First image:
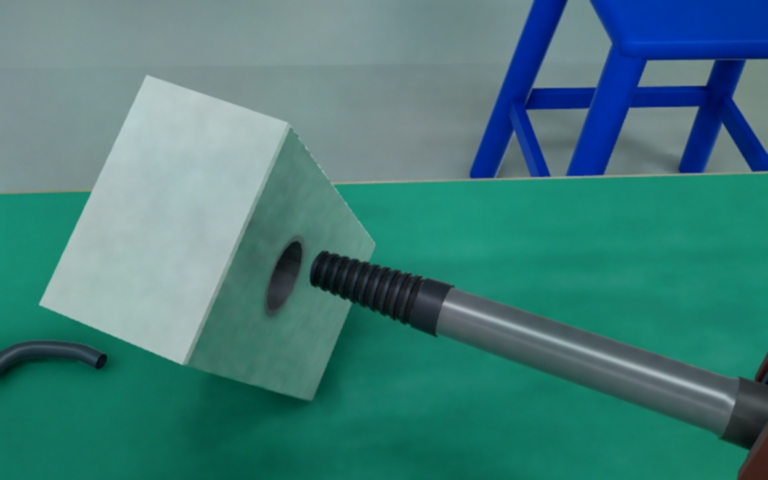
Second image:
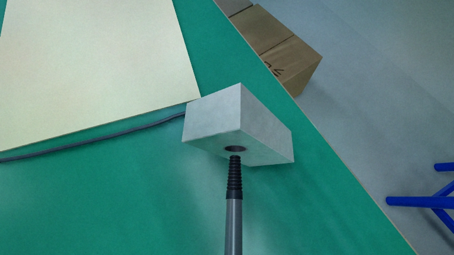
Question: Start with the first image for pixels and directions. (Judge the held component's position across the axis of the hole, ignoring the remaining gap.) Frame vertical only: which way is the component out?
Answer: Toward the top

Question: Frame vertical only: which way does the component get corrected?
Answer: Toward the bottom

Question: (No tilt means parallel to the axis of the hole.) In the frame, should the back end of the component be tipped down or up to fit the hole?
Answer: down

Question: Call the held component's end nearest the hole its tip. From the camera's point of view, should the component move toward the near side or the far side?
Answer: Toward the far side.

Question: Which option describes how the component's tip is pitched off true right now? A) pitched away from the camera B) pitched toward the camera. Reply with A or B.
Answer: A

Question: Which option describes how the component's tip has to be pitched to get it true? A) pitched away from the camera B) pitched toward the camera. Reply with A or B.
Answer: B

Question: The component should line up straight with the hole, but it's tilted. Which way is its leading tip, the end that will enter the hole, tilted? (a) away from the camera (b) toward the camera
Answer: a
